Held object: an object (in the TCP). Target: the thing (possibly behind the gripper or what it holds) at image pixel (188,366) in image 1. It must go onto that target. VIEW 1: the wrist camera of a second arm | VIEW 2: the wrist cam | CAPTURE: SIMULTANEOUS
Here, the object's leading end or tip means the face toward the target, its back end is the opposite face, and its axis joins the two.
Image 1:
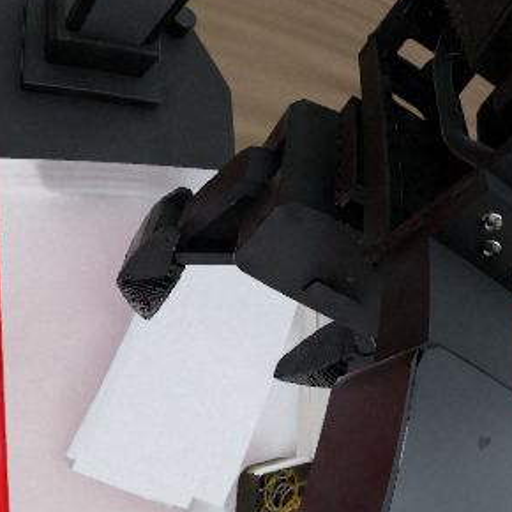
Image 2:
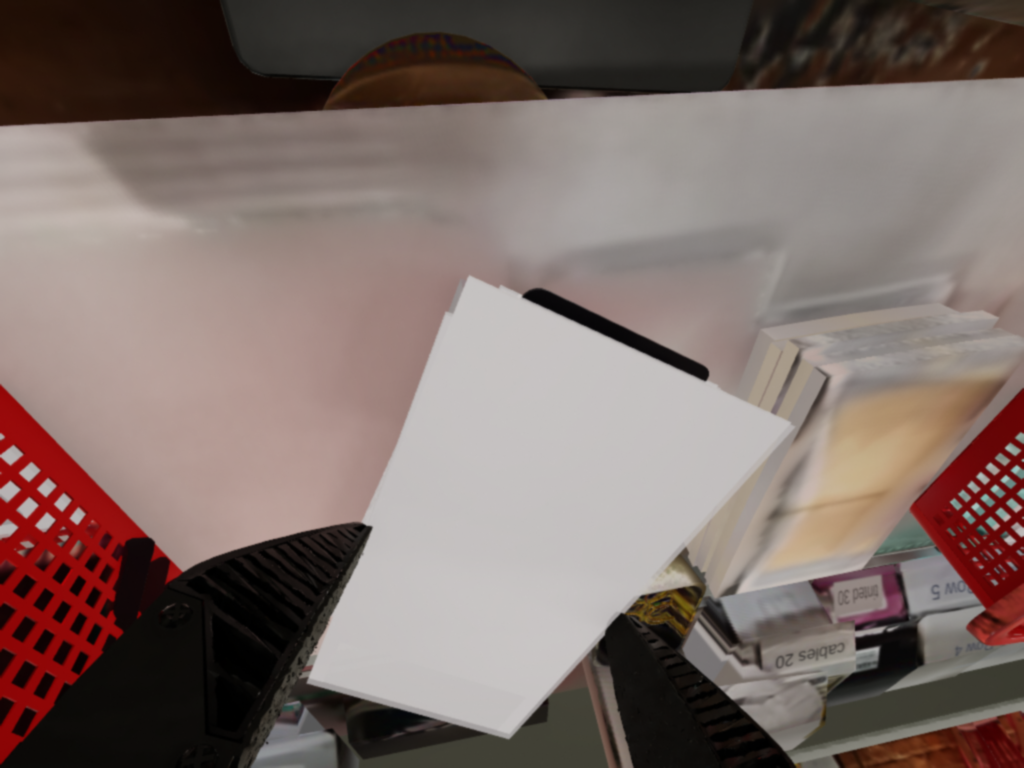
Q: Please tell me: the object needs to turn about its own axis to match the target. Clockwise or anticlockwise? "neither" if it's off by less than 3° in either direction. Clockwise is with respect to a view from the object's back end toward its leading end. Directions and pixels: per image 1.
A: neither
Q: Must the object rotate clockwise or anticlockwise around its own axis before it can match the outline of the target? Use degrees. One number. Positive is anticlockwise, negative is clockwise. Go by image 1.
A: +1.0
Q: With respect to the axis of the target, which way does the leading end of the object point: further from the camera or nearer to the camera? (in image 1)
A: further
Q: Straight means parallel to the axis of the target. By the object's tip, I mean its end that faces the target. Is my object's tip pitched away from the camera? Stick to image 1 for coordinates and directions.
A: Yes.
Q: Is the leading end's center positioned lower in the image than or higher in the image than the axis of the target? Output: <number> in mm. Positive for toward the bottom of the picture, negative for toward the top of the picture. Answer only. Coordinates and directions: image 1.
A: -15.8
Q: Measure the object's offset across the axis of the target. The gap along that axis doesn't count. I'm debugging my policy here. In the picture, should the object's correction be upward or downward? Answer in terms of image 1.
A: Downward
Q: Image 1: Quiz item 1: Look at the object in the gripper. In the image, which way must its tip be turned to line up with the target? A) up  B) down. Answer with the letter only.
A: A
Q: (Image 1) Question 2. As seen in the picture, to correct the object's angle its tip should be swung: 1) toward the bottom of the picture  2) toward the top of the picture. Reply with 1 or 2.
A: 2
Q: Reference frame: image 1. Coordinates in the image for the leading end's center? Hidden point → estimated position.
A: (213, 343)
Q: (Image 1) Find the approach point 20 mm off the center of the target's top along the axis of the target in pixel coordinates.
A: (203, 368)
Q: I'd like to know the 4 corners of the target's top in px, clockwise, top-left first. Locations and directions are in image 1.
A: (180, 212), (280, 272), (187, 510), (72, 470)
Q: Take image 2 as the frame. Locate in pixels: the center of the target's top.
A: (481, 536)
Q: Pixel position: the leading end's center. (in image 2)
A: (495, 578)
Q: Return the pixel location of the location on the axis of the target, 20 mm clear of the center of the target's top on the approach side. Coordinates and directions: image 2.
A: (486, 584)
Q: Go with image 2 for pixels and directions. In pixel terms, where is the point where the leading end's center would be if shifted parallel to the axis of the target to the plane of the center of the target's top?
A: (487, 510)
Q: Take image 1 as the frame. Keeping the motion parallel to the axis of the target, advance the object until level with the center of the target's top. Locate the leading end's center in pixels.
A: (192, 341)
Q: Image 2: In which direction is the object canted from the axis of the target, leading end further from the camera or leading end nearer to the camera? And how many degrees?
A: further, 9.8°
